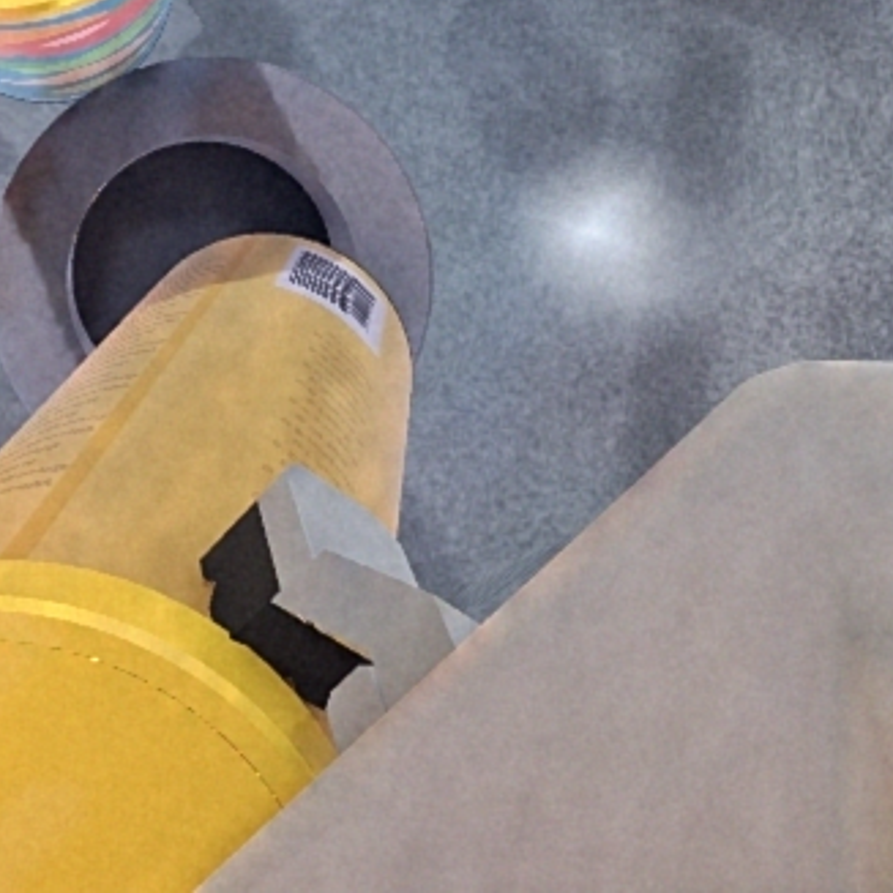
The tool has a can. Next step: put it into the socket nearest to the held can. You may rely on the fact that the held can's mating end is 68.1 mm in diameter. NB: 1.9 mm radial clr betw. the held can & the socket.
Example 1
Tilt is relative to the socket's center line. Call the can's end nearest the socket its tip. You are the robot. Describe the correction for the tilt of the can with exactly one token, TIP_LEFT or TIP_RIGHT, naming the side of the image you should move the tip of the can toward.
TIP_LEFT
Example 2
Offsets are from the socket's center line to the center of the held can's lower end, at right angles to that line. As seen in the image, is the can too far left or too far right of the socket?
Too far right
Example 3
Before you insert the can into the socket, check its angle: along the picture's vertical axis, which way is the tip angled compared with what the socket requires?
Up
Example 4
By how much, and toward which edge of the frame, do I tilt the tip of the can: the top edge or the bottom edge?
9° toward the bottom edge
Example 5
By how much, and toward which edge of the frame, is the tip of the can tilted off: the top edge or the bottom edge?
9° toward the top edge
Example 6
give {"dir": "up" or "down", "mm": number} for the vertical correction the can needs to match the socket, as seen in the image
{"dir": "up", "mm": 20.8}
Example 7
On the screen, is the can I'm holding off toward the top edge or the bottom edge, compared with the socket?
bottom
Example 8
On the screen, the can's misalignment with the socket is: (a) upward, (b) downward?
(b) downward
